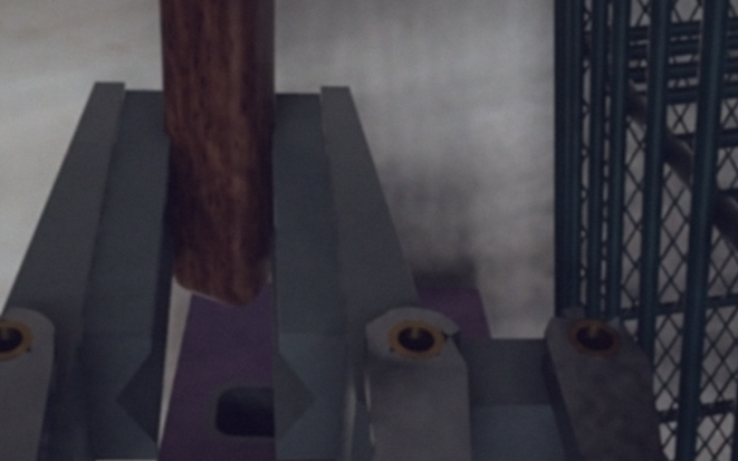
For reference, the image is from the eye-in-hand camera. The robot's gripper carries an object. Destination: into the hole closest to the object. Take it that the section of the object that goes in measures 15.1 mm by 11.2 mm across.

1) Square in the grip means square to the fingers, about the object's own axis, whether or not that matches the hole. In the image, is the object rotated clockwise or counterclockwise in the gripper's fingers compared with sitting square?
clockwise

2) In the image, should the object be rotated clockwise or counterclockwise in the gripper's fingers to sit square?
counterclockwise

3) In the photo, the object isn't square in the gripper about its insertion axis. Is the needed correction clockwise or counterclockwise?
Counterclockwise

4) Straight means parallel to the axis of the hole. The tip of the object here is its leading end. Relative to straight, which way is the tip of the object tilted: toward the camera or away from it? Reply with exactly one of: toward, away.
away

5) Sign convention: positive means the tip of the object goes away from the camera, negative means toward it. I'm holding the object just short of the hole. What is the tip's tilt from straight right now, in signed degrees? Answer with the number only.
9.6

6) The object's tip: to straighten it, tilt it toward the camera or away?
Toward, by 9.6°.

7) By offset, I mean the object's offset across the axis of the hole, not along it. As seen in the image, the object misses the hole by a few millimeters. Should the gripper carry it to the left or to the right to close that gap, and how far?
To the right, 7.9 mm

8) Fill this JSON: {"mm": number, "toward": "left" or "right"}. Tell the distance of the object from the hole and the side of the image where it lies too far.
{"mm": 7.9, "toward": "left"}

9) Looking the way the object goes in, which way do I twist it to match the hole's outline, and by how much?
Counterclockwise, 25.4°
